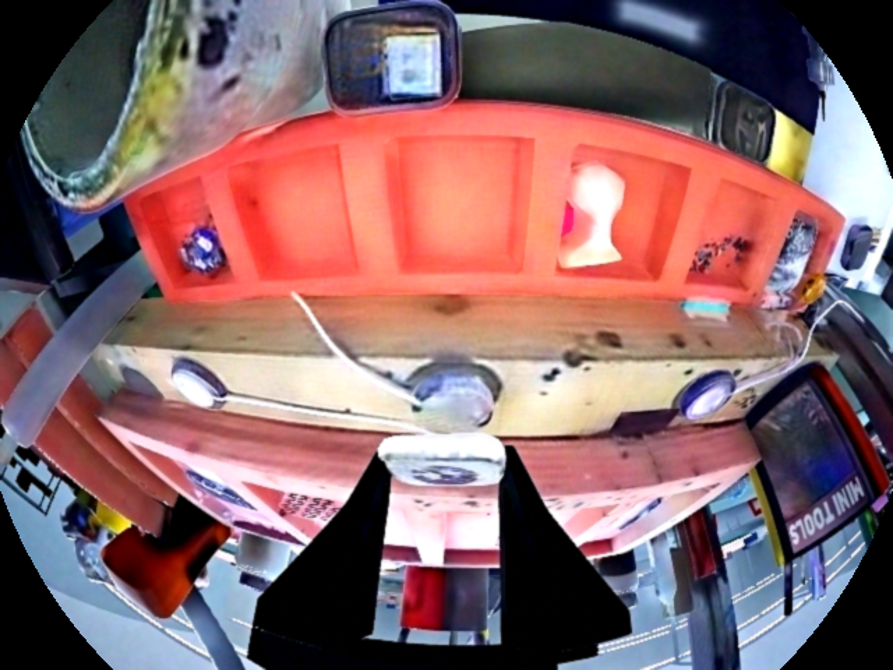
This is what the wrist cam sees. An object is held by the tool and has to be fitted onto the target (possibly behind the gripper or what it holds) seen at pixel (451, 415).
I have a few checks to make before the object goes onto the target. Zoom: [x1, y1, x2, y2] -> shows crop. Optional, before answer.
[350, 360, 510, 520]
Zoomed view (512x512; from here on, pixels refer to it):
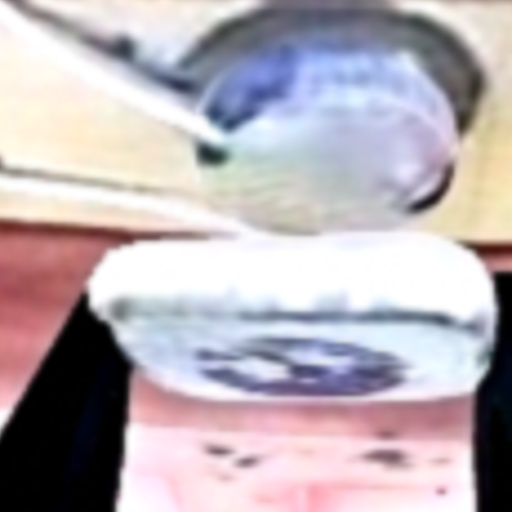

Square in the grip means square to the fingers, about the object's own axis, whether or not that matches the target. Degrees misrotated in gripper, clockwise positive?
-13.9°

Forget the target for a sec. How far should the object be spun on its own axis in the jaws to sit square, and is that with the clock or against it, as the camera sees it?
13.9 degrees with the clock

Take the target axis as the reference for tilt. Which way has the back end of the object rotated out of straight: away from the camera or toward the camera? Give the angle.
Away from the camera, 8.1°

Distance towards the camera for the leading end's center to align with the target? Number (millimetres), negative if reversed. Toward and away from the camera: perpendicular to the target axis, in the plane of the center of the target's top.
-0.3

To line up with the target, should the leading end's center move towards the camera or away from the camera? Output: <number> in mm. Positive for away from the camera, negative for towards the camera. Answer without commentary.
0.3

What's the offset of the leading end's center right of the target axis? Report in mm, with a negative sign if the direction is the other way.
-1.7

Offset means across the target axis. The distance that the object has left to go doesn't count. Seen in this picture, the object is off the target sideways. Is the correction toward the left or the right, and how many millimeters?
Toward the right, 1.7 mm

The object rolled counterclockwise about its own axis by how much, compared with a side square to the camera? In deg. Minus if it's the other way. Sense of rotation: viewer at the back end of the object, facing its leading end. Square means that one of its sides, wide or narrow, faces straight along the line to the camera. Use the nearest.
12.8

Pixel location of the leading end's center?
(304, 287)

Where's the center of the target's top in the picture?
(322, 177)

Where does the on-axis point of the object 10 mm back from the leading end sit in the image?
(300, 365)

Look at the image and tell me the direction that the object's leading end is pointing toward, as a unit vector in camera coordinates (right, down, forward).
[0.05, -0.75, 0.66]

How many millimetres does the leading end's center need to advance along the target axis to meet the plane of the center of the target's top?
16.8 mm

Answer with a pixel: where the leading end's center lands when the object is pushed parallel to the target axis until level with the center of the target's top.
(309, 176)
